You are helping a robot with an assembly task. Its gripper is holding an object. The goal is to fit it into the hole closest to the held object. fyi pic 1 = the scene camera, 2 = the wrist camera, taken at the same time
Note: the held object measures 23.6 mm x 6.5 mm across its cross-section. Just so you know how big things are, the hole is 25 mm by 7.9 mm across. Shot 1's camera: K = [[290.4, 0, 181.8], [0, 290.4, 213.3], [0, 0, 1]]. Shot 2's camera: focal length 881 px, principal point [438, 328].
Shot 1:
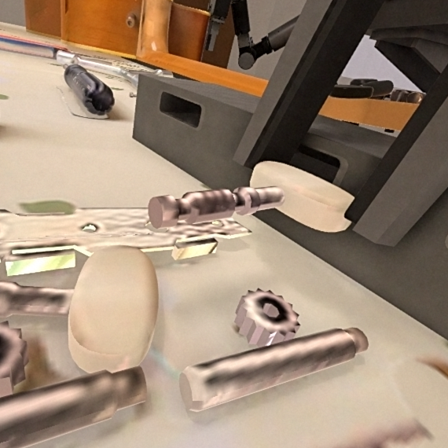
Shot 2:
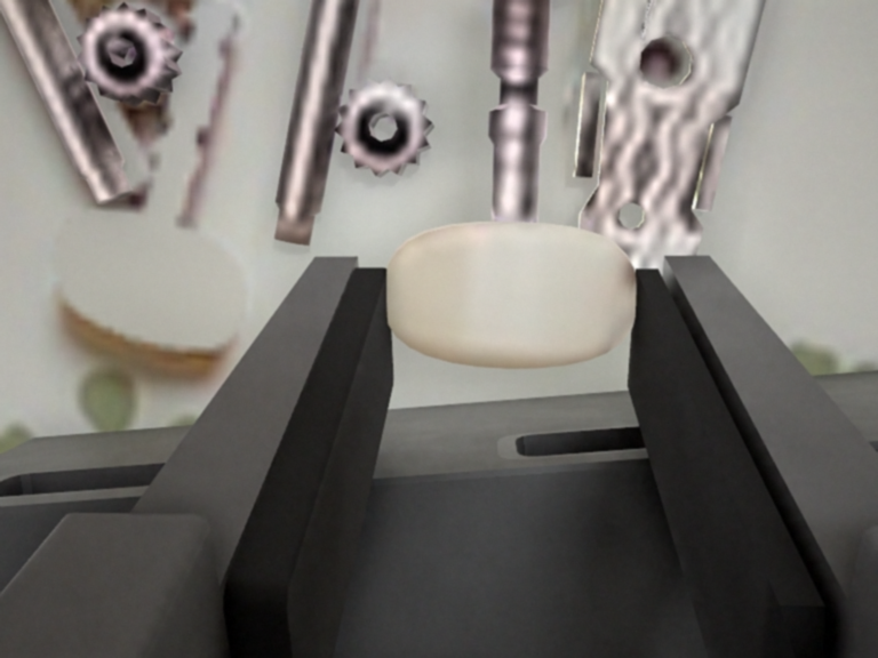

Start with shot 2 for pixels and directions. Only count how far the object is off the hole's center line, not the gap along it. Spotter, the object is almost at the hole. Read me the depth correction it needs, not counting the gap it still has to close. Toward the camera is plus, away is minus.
+2 mm

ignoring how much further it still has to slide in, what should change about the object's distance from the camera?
make it closer

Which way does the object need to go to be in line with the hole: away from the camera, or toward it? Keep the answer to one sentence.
It needs to go toward the camera.

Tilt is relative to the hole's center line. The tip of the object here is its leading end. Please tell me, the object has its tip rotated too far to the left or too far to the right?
Too far to the left.

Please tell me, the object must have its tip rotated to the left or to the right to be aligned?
To the right.

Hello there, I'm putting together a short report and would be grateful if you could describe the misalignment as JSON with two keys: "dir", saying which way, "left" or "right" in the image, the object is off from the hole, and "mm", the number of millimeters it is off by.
{"dir": "left", "mm": 13}

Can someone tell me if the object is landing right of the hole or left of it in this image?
It's landing left of it.

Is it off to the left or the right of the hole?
left
